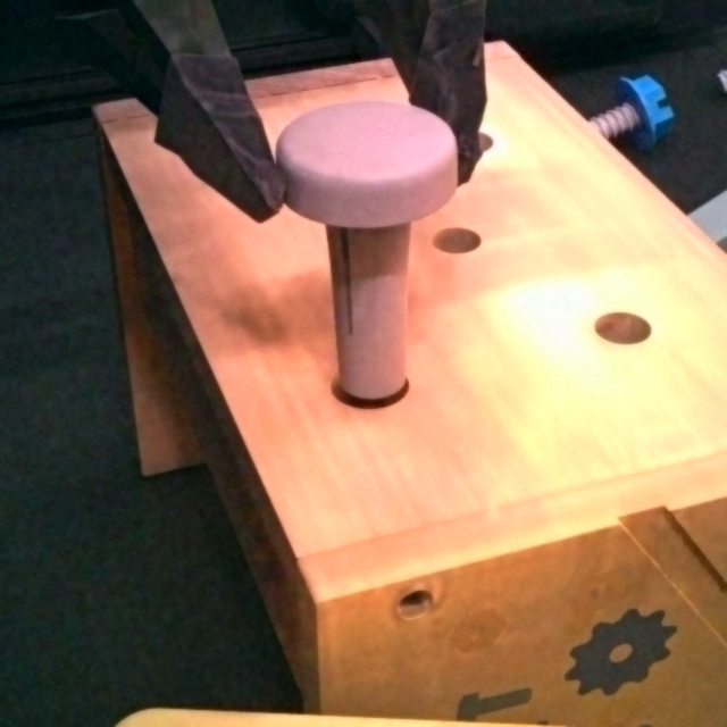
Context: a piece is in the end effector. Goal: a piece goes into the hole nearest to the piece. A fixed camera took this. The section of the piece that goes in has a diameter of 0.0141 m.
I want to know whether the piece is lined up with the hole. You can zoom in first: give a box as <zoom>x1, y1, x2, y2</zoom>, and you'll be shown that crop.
<zoom>140, 120, 470, 450</zoom>
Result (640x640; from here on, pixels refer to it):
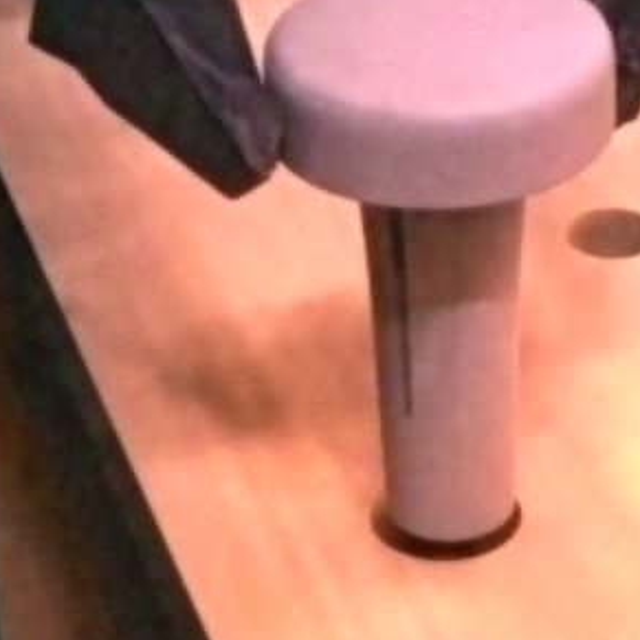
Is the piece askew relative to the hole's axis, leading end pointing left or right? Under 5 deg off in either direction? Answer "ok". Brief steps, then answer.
Leading end at [450, 504]
50 mm back along its center line: [439, 85]
If it were straight, that would be at [447, 87]
The difference has a component of 8.0 px left
At about 10.38 px/mm, that's 8.0 / 10.38 = 0.8 mm
Its back end leans asin(0.8 / 50) = 1° that way, so its leading end points right
So: ok
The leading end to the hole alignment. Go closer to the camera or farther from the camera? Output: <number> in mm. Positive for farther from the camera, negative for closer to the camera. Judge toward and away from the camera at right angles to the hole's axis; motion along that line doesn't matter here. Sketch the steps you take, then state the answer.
Leading end at [450, 504], hole at [445, 513]
Gap along the axis ≈ 2.3 mm
Pushed straight in, it lands at [450, 522]
Its miss has a component of 8.7 px closer to the camera
Scale that way ≈ 5.62 px/mm
Offset = 8.7 / 5.62 = 1.5 mm
So: +1.5
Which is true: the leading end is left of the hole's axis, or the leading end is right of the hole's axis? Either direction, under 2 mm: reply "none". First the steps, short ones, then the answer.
Leading end at [450, 504], hole at [445, 513]
Gap along the axis ≈ 2.3 mm
Pushed straight in, it lands at [450, 522]
Its miss has a component of 5.8 px right
Scale that way ≈ 9.31 px/mm
Offset = 5.8 / 9.31 = 0.6 mm
So: none
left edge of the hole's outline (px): [368, 514]
